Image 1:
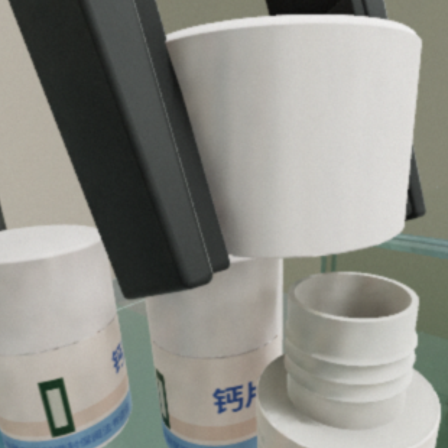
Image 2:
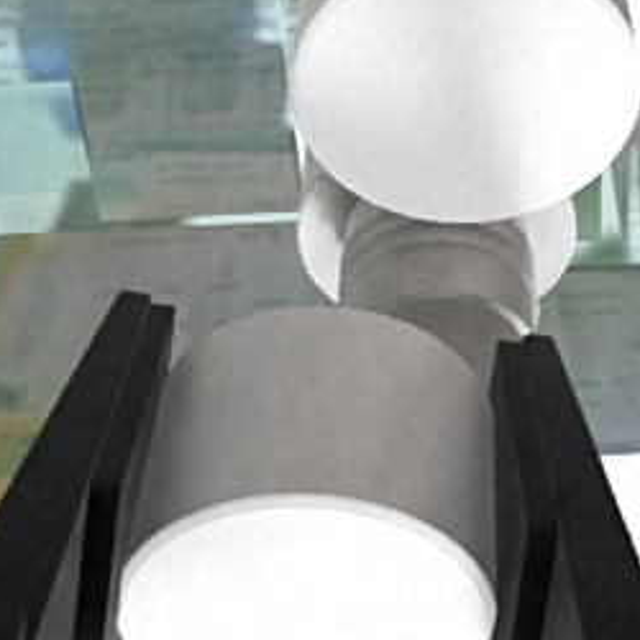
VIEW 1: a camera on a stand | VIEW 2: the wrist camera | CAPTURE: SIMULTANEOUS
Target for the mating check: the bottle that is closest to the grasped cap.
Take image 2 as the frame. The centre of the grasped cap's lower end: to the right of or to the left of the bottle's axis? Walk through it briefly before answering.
Leading end at (326, 425), bottle at (438, 361)
Gap along the axis ≈ 16.0 mm
Pushed straight on, it lands at (332, 325)
Its miss has a component of 106.8 px left
Scale that way ≈ 7.67 px/mm
Offset = 106.8 / 7.67 = 13.9 mm
So: left

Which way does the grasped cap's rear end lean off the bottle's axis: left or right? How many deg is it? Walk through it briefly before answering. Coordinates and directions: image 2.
Leading end at (326, 425)
20 mm back along its center line: (311, 572)
If it were straight, that would be at (316, 573)
The difference has a component of 5.3 px left
At about 9.21 px/mm, that's 5.3 / 9.21 = 0.6 mm
Its rear end leans asin(0.6 / 20) = 2° that way, so its leading end points right
So: left, 2°

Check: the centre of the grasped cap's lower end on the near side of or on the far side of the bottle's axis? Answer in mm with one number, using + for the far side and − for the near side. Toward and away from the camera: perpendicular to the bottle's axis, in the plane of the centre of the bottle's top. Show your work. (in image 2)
Image 2: leading end at (326, 425), bottle at (438, 361)
Image 1: leading end at (283, 222), bottle at (351, 293)
Let g be the gap along the axis, d the offset away from image 2's camera, and s the offset to the right in image 2
s ≈ -13.9 mm
In image 2 it looks 7.1 mm out along the axis: 0.74 g + 0.67 d + 0.03 s = 7.1
In image 1 it looks 11.5 mm out along the axis: 0.92 g - 0.19 d + 0.33 s = 11.5
Solving: g = 16.1 mm, d = -6.6 mm
So: -6.6

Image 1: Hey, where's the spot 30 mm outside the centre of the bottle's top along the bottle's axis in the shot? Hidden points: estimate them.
(362, 137)

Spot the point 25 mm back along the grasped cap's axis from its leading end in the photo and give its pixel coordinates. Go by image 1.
(279, 62)

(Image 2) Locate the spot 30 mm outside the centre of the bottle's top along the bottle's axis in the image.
(441, 562)

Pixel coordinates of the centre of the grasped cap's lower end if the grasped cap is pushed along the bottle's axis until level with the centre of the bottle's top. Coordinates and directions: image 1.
(282, 305)

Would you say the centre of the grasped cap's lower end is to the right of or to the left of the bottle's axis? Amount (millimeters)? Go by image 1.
left, 13.4 mm

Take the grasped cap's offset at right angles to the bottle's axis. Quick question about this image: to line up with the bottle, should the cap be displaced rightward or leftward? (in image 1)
It should be displaced rightward.
